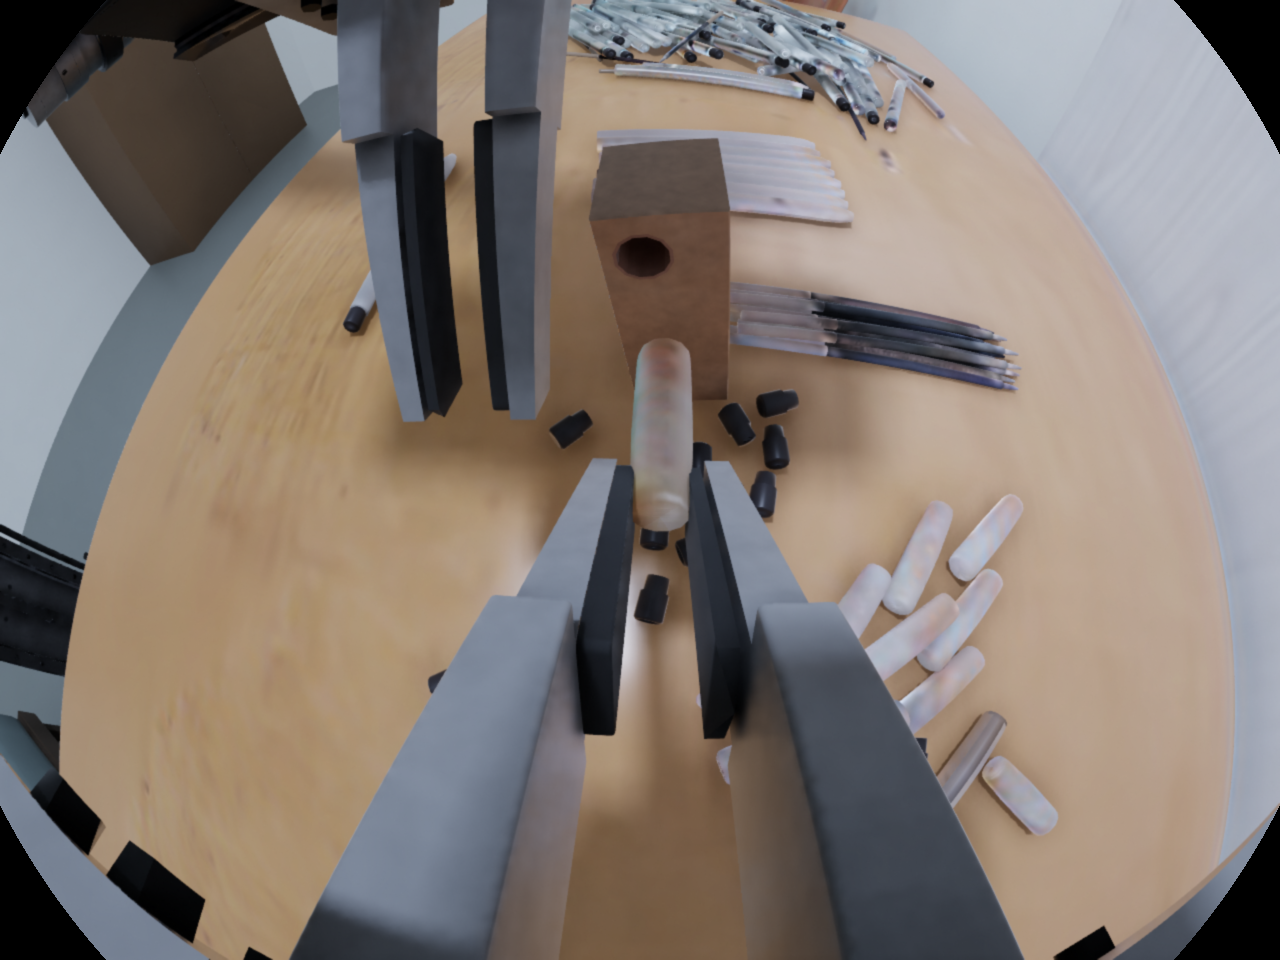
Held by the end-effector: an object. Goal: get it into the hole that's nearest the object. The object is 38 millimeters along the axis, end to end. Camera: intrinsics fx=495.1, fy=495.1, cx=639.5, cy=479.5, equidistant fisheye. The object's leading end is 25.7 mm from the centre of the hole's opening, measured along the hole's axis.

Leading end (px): x=664, y=354
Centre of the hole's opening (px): x=643, y=257
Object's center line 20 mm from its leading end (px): x=662, y=428
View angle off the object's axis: 40°
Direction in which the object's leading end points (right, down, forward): [0.05, -0.81, 0.58]
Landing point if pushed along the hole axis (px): x=665, y=269
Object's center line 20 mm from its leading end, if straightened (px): x=662, y=442
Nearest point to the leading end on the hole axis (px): x=638, y=342
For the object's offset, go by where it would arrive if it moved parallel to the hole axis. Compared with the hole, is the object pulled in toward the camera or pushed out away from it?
Pushed out
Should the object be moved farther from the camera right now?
No
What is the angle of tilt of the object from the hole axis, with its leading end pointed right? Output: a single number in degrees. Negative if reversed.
1
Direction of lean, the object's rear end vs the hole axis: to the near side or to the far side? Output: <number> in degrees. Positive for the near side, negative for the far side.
12
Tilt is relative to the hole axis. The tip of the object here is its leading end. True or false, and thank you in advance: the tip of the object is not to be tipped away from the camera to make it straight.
True
